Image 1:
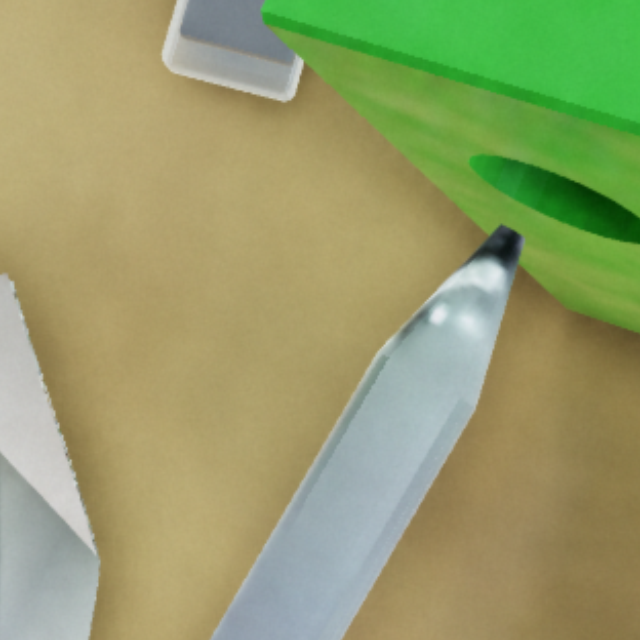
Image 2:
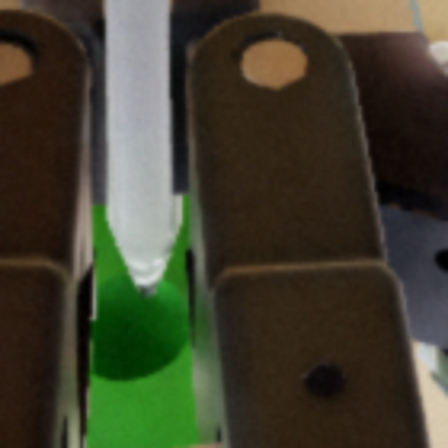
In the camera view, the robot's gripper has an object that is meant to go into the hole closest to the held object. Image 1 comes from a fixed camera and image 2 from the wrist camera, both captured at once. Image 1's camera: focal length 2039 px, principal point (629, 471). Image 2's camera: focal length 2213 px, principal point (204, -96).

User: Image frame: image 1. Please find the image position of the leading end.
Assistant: (512, 231)
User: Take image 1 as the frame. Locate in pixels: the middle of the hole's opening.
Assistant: (561, 200)
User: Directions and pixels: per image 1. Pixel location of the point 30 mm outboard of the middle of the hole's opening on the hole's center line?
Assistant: (390, 606)
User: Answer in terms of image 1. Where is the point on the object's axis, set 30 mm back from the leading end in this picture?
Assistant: (298, 607)
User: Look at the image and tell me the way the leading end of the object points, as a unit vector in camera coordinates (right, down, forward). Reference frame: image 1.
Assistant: [0.49, -0.87, 0.03]
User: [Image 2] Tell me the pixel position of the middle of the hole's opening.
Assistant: (129, 326)
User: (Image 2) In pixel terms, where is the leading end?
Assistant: (147, 289)
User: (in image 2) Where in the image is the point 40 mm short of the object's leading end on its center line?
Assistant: (136, 24)
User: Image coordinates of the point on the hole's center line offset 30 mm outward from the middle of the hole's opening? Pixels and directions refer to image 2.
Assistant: (82, 157)
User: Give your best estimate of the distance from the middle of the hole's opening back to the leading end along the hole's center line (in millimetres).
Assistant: 2.8 mm
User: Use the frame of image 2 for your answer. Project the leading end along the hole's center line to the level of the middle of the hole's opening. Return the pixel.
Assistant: (151, 304)
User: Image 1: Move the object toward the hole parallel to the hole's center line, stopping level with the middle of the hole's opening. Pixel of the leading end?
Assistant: (528, 194)
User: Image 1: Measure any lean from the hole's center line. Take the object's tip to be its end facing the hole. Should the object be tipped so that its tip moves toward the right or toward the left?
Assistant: Its tip should move toward the left.
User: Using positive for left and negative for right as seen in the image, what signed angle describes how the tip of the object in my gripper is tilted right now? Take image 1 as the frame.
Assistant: -7°
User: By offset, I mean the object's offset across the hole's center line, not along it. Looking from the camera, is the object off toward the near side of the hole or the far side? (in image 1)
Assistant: Far side
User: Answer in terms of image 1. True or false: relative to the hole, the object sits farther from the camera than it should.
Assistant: True
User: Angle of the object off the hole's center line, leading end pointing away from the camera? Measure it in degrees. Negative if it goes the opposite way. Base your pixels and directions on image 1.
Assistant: -5
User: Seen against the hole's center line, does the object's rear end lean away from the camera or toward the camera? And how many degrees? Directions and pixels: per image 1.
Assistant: away, 5 degrees
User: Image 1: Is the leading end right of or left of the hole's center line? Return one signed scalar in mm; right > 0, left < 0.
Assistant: -2.3
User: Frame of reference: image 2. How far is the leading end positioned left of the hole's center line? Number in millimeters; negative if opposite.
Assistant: -3.0
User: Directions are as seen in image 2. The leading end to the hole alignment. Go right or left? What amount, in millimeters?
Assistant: left, 3.0 mm
